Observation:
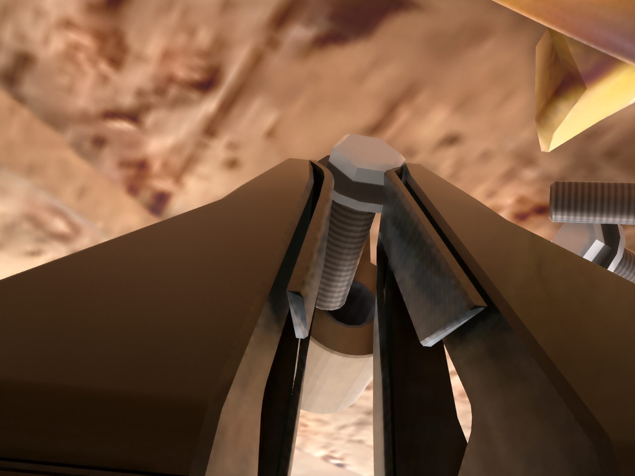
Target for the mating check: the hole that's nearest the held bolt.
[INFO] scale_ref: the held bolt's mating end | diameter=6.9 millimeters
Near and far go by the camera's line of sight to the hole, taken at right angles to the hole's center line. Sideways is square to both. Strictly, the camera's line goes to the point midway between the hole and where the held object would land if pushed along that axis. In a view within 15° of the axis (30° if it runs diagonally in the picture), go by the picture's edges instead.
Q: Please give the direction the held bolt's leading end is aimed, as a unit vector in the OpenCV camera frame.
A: [-0.24, 0.81, 0.53]

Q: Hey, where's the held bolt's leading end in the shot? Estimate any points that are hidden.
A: (322, 298)

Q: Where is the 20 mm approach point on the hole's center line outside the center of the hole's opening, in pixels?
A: (388, 228)

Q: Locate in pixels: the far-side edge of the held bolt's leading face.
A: (329, 287)

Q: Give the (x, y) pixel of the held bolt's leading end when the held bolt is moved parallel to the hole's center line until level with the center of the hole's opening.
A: (318, 308)

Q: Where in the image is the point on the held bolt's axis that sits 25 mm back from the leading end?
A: (367, 158)

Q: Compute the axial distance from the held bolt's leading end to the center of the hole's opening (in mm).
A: 2.9 mm

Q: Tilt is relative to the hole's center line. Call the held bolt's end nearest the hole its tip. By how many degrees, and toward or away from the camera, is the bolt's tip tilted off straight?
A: 18 degrees, toward the camera.

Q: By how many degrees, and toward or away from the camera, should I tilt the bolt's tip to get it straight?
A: 18 degrees, away from the camera.

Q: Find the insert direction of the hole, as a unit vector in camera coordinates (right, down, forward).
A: [-0.24, 0.59, 0.78]

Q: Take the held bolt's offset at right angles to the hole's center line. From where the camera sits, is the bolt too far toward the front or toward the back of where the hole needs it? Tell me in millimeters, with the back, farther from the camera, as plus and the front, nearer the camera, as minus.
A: -3.6 mm

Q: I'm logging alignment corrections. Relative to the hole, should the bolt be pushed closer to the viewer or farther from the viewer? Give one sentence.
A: It should be pushed farther from the viewer.

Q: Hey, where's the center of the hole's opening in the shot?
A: (349, 302)

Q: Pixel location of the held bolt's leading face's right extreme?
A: (343, 306)

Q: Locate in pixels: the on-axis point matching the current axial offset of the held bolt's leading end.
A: (354, 293)

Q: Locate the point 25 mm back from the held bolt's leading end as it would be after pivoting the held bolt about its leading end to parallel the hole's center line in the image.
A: (370, 196)
